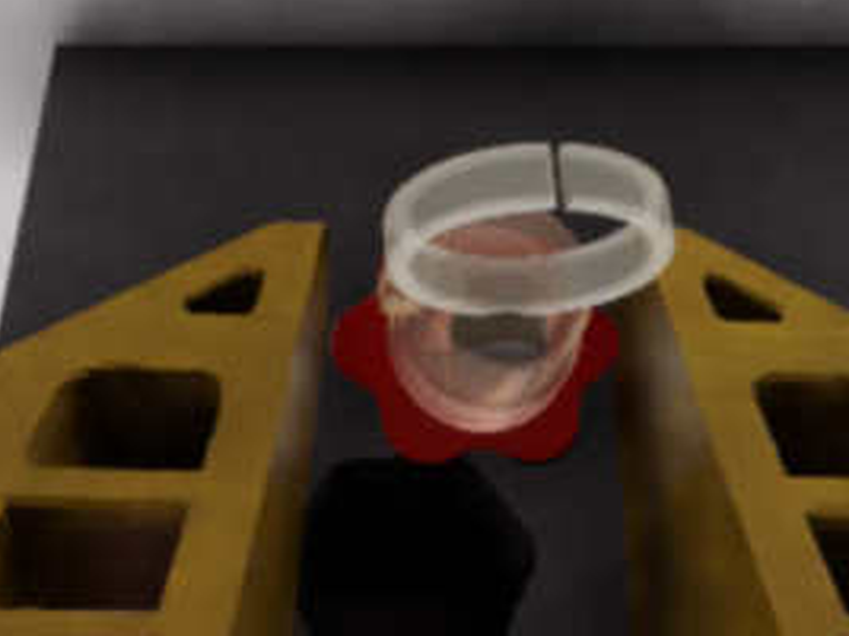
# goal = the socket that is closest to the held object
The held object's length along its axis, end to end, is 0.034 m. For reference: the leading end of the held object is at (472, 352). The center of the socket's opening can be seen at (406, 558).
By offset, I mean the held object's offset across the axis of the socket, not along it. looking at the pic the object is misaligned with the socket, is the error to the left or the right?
to the right
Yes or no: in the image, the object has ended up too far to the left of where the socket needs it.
No
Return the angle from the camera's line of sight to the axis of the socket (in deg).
22 degrees
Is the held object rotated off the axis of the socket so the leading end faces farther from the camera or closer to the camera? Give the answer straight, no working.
Farther
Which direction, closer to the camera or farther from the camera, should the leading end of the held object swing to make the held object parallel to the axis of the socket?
Closer
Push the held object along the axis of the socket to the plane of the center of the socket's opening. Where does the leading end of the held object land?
(447, 495)
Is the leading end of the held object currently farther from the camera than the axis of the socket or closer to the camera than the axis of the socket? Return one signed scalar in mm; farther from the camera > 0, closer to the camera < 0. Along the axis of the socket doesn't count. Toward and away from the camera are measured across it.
+6.7
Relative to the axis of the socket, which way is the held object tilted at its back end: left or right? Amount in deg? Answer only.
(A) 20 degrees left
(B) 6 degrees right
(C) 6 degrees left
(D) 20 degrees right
B
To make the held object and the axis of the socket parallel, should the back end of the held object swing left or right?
Left
